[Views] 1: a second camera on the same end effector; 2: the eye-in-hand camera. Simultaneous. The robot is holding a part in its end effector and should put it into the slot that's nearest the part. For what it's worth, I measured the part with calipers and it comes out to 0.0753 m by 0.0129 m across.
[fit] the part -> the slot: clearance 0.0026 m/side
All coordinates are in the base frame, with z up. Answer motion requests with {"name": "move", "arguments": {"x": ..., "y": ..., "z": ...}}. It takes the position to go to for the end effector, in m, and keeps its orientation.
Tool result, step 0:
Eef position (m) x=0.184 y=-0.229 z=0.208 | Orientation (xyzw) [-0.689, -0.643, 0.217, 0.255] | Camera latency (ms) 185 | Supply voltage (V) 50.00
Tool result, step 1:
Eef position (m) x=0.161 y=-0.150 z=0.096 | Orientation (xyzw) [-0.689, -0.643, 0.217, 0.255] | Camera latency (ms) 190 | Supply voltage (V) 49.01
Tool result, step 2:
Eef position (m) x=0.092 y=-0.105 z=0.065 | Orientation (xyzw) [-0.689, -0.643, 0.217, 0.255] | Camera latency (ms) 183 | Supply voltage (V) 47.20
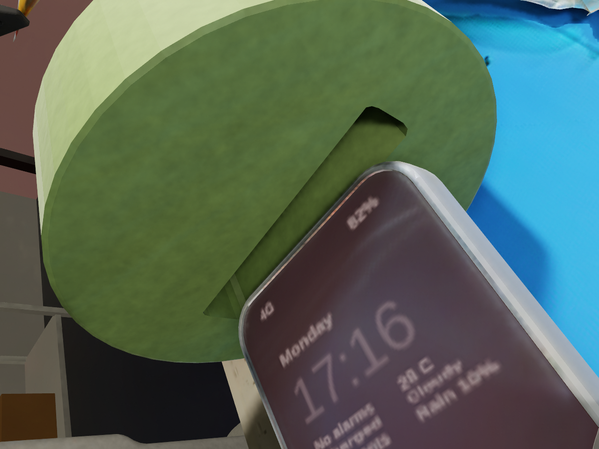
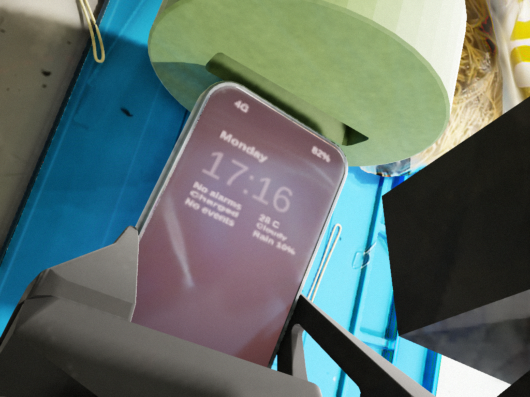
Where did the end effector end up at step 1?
x=0.161 y=-0.150 z=0.096
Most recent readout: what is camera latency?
183 ms
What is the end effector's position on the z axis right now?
0.065
